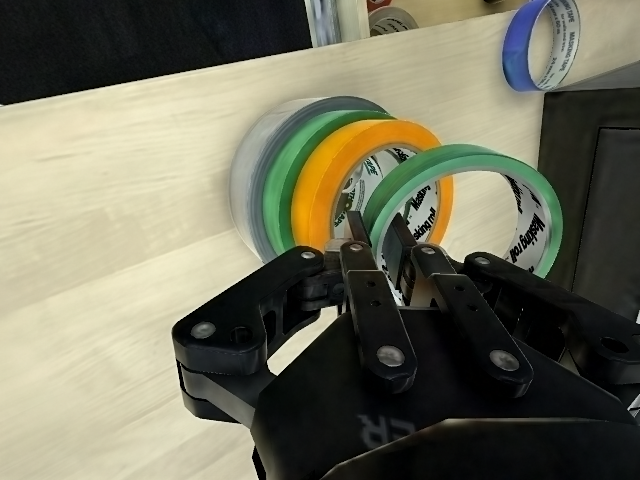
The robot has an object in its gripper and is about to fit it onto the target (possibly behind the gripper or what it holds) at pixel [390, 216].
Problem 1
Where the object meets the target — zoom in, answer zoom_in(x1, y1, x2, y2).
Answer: zoom_in(170, 10, 520, 360)
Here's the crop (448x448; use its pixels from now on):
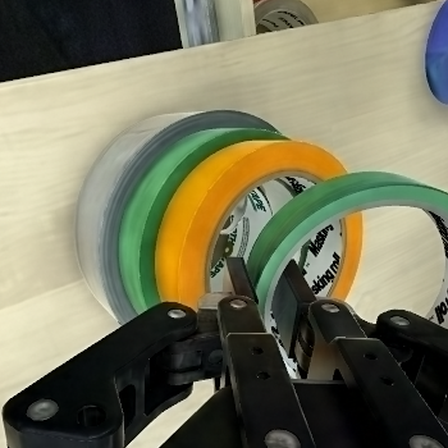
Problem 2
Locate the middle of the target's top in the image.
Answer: [281, 263]
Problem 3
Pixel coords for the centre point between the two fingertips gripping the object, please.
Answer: [258, 281]
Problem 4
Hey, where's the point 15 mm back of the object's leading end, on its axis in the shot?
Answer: [364, 298]
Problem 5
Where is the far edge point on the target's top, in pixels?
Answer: [352, 290]
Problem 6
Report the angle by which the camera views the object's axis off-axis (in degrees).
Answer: 31
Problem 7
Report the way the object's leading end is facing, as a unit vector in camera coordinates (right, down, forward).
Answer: [-0.02, -0.42, 0.91]
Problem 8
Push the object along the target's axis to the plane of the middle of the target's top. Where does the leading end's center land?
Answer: [304, 265]
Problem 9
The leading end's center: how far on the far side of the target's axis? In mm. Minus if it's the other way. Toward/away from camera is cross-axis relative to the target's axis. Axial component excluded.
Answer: 14.1
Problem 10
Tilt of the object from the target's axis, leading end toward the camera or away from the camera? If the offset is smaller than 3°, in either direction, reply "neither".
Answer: Away
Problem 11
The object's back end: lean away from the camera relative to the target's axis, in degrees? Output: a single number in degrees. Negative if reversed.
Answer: -24
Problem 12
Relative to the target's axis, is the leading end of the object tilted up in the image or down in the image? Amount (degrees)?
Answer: 15° up
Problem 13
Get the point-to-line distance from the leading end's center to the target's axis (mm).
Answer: 14.5
